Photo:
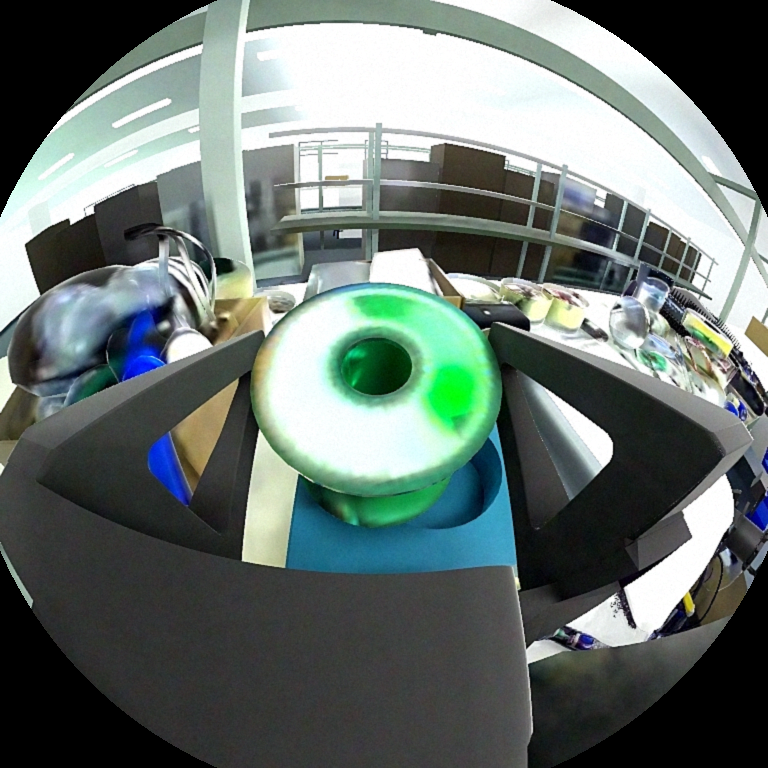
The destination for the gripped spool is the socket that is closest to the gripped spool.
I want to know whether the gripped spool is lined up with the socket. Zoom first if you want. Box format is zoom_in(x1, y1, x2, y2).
zoom_in(200, 200, 630, 630)
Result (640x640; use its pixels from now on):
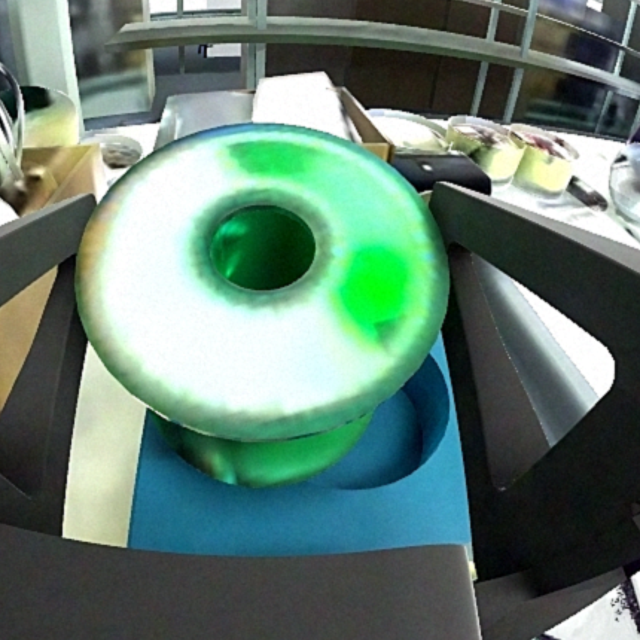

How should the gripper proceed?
Tilt the gripped spool's top 3° left and 16° farther from the camera, pivoting on its lower end. Move the gripped spool 30.9 mm right and 7.2 mm farther from the camera. Then push it straight in.

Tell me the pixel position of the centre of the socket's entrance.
(346, 387)

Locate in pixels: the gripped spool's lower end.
(261, 369)

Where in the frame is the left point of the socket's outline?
(239, 370)

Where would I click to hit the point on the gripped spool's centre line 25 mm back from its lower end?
(261, 340)

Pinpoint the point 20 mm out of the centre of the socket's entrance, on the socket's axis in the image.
(356, 354)

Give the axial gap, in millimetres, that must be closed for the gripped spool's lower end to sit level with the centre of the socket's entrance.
13.0 mm

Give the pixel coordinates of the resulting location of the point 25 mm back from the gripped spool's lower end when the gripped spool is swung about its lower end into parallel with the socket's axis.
(262, 320)

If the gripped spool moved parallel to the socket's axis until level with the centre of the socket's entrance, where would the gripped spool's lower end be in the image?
(261, 390)
